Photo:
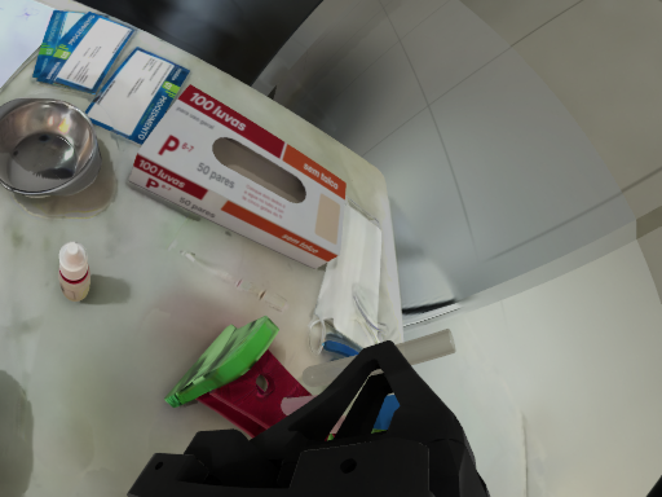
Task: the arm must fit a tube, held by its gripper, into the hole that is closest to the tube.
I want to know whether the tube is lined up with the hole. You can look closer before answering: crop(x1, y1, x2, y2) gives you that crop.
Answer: crop(200, 330, 350, 480)
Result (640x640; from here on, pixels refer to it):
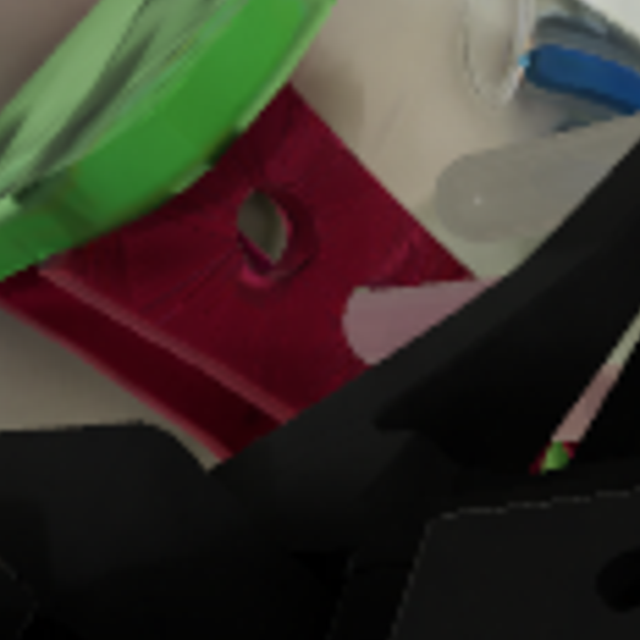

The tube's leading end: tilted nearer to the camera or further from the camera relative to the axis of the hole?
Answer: nearer

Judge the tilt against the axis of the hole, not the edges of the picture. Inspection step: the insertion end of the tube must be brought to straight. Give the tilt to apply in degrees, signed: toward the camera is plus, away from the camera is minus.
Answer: -19.2°
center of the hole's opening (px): x=279, y=229

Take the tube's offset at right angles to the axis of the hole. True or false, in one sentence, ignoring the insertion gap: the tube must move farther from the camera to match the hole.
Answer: False, it must not move farther from the camera.

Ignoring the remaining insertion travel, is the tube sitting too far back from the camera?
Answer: Yes.
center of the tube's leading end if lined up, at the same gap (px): x=410, y=210
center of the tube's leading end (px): x=442, y=205
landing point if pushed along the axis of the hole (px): x=308, y=225
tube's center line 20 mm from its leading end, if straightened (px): x=550, y=187
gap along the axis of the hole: 31 mm
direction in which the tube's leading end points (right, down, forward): [-0.85, 0.36, 0.39]

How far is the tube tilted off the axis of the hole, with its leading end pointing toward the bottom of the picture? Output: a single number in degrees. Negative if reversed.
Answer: 1.5
